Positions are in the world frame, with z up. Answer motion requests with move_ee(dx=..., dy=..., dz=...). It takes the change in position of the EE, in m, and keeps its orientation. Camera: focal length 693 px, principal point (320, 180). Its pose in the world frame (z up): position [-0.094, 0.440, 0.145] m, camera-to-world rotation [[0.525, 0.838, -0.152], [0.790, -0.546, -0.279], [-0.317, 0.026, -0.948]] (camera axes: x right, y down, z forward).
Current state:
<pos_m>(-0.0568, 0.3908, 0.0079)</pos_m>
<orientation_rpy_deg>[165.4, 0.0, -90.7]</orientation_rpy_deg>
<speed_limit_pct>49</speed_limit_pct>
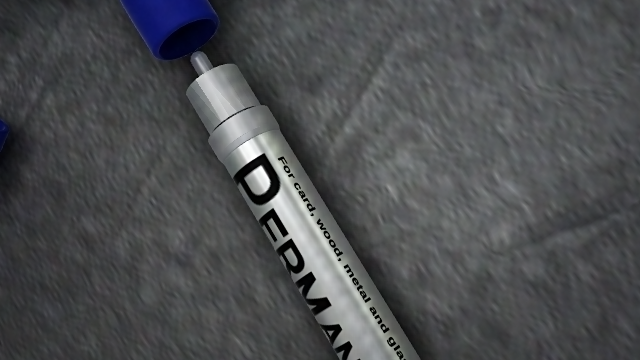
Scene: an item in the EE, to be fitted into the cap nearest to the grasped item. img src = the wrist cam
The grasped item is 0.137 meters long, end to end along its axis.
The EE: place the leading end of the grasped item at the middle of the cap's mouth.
move_ee(dx=-0.0028, dy=0.0007, dz=0.0015)

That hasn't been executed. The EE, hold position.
move_ee(dx=0.0000, dy=0.0000, dz=0.0000)
